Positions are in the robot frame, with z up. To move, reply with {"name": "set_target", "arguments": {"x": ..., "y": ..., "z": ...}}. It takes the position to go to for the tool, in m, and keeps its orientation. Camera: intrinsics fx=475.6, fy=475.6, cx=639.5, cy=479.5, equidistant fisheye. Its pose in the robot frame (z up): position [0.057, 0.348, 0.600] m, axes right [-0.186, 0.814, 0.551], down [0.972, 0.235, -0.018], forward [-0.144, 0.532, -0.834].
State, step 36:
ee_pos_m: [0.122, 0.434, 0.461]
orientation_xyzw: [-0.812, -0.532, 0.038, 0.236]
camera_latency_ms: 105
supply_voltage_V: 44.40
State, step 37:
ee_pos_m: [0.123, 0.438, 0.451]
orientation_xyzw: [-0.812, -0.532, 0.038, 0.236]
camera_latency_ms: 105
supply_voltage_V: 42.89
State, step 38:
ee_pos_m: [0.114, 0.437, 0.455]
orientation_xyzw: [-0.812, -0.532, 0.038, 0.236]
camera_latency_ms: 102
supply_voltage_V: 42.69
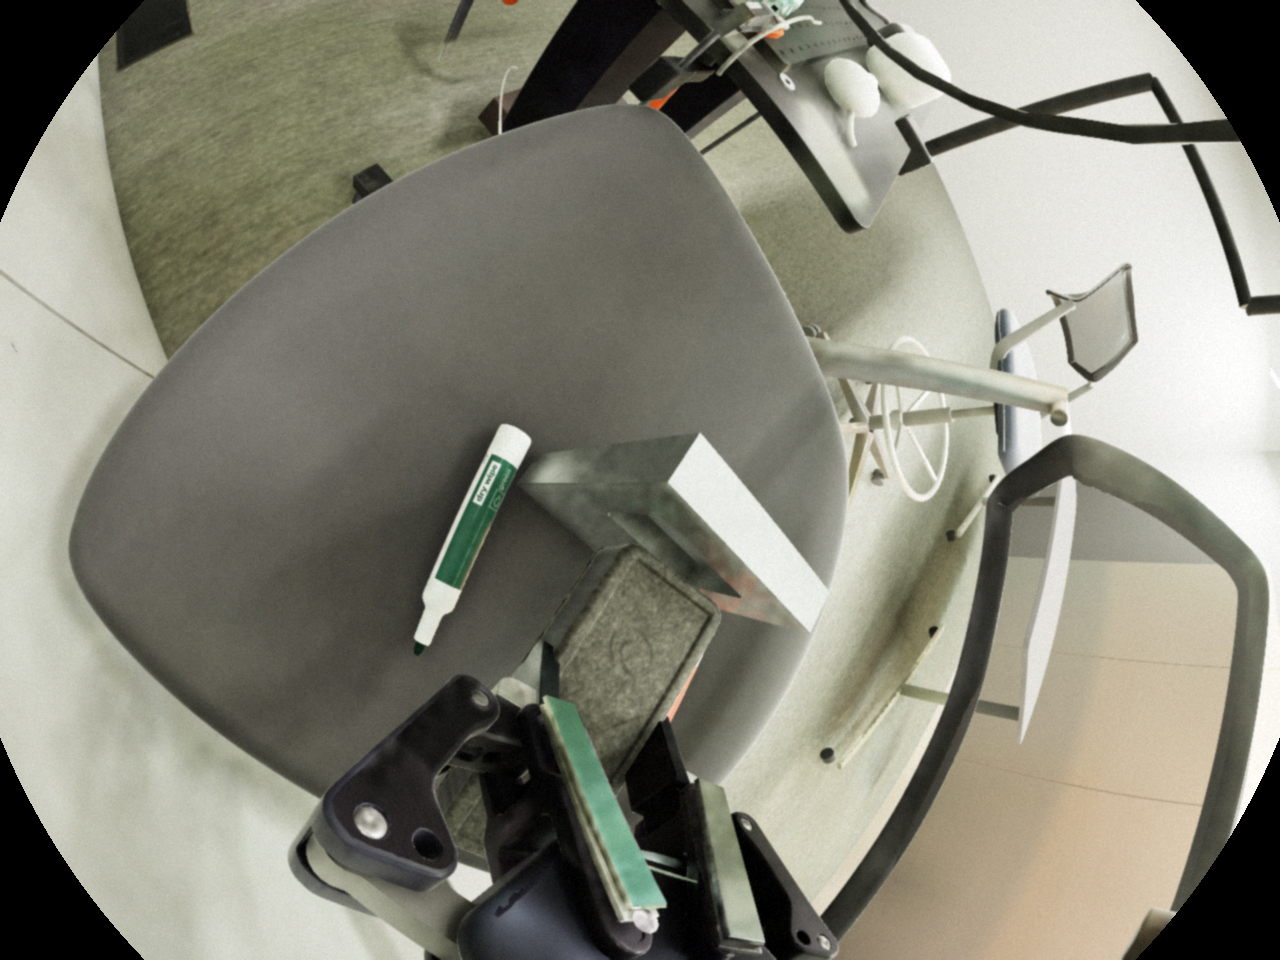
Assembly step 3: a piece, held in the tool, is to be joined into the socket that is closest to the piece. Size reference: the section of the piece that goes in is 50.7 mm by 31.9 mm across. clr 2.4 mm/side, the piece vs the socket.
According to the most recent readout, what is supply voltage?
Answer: 42.69 V
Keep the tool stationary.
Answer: {"name": "set_target", "arguments": {"x": 0.114, "y": 0.437, "z": 0.455}}
